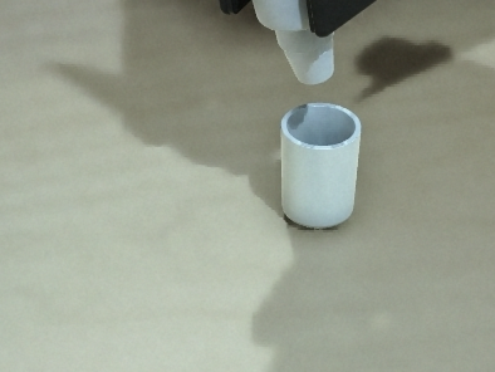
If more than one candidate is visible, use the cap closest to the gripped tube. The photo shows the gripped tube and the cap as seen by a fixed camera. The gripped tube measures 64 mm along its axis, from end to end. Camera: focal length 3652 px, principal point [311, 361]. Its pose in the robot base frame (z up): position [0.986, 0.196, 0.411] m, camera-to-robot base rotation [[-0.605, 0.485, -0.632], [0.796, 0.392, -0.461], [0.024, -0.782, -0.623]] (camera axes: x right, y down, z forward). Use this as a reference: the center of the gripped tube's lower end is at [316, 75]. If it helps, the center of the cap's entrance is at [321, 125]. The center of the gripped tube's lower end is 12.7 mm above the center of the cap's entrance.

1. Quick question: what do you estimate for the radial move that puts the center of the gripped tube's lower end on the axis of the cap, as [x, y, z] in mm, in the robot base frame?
[-2.5, -0.4, 0.0]
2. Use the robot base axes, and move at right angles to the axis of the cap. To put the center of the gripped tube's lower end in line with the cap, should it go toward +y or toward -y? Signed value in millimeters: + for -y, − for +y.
0
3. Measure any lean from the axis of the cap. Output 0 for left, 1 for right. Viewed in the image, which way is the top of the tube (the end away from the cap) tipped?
0
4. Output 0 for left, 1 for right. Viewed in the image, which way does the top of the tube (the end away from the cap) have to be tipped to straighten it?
1
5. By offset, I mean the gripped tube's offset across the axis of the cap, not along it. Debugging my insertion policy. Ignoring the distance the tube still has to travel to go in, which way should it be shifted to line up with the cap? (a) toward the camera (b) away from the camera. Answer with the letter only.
b
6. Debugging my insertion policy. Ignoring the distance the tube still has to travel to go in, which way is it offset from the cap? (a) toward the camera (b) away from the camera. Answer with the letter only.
a
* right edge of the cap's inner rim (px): [355, 126]
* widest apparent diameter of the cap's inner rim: 69 px
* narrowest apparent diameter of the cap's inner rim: 39 px
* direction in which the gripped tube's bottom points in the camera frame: [0.21, 0.75, 0.63]
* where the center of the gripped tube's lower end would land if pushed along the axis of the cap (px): [314, 132]
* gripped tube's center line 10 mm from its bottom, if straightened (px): [317, 30]
